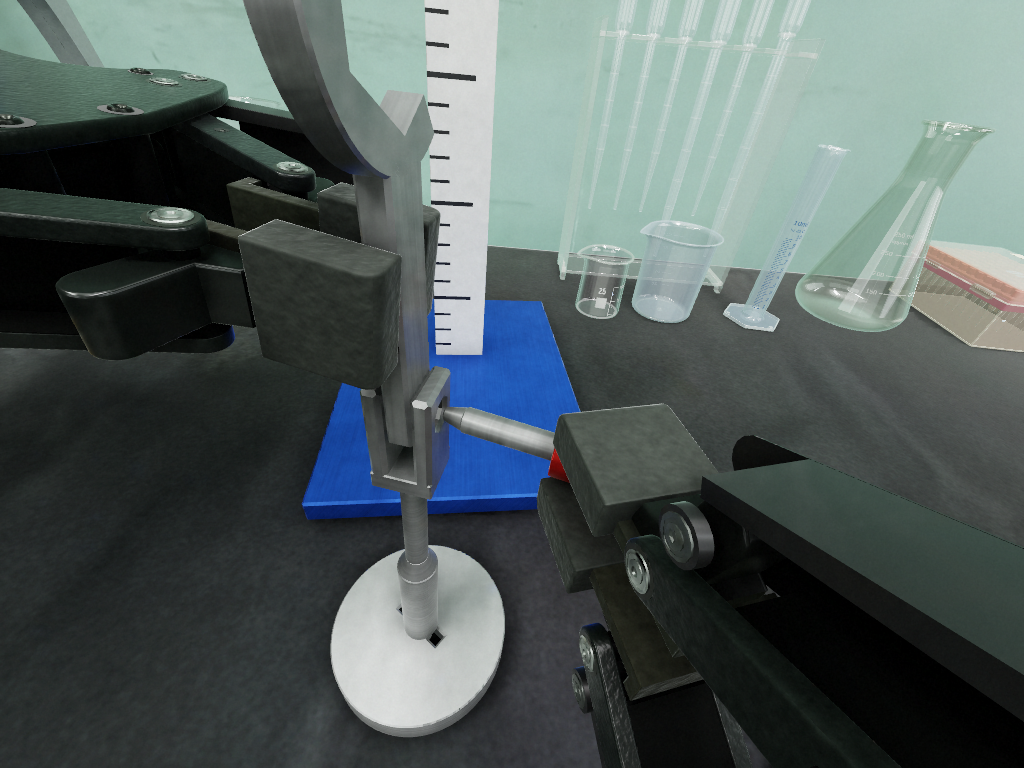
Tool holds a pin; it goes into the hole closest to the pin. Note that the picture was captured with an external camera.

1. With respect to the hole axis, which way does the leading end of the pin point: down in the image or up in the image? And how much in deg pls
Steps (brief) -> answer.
Leading end at (444, 413)
20 mm back along its center line: (546, 444)
If it were straight, that would be at (549, 437)
The difference has a component of 7.5 px down in the image
At about 5.55 px/mm, that's 7.5 / 5.55 = 1.4 mm
Its back end leans asin(1.4 / 20) = 4° that way, so its leading end points up in the image
Answer: Up, 4°
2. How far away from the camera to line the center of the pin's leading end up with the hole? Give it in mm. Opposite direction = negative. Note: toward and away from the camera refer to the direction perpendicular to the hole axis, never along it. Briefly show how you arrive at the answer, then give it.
Leading end at (444, 413), hole at (440, 413)
Gap along the axis ≈ 0.7 mm
Pushed straight in, it lands at (441, 412)
Its miss has a component of 0.1 px farther from the camera
Scale that way ≈ 1.31 px/mm
Offset = 0.1 / 1.31 = 0.1 mm
Answer: -0.1
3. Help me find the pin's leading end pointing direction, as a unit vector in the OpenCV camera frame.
[-0.94, -0.27, 0.19]
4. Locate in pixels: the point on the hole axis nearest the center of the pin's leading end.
(444, 414)
